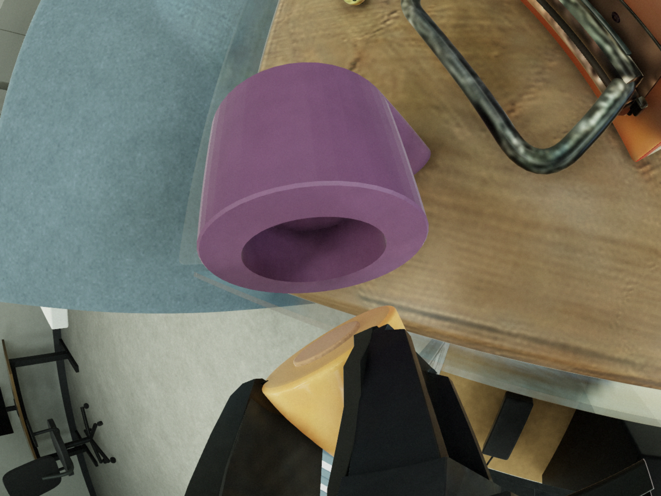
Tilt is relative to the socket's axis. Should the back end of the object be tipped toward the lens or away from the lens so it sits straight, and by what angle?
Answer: Toward the lens, 20.6°

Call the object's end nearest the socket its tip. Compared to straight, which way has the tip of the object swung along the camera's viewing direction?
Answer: Toward the camera

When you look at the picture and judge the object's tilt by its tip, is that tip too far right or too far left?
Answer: The tip is too far left.

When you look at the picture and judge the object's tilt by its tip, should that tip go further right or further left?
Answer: The tip should go further right.

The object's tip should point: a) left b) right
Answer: b
